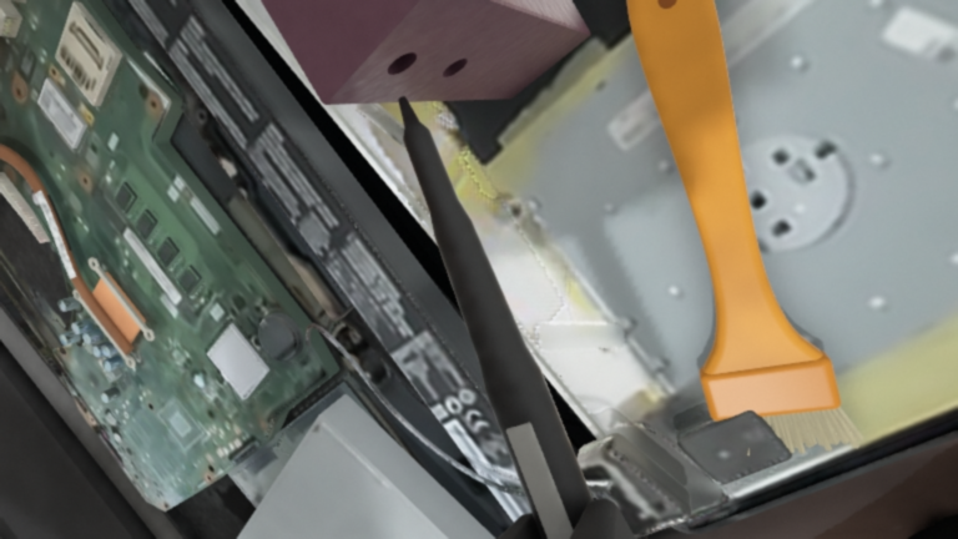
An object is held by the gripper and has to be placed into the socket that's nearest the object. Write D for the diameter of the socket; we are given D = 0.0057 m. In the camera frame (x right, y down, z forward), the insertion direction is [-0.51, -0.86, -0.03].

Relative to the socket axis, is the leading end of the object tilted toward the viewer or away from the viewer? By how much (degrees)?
9° away

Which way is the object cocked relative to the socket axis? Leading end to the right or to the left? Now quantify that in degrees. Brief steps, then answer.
Leading end at (402, 98)
50 mm back along its center line: (512, 379)
If it were straight, that would be at (552, 350)
The difference has a component of 45.4 px to the left
At about 6.06 px/mm, that's 45.4 / 6.06 = 7.5 mm
Its rear end leans asin(7.5 / 50) = 9° that way, so its leading end points to the right
Answer: 9° right

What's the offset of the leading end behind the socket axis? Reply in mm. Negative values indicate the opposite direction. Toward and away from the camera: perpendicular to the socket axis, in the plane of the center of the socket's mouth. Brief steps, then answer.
Leading end at (402, 98), socket at (402, 63)
Gap along the axis ≈ 4.9 mm
Pushed straight in, it lands at (387, 73)
Its miss has a component of 0.1 px away from the viewer
Scale that way ≈ 2.45 px/mm
Offset = 0.1 / 2.45 = 0.0 mm
Answer: 0.0

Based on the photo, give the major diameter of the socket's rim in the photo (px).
34

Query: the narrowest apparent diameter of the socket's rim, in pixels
14

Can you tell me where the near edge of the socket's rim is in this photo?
(398, 57)

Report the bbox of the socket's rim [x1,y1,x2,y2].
[387, 52, 416, 74]

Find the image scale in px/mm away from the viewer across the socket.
2.5

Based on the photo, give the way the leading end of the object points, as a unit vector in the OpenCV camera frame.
[-0.37, -0.92, 0.12]
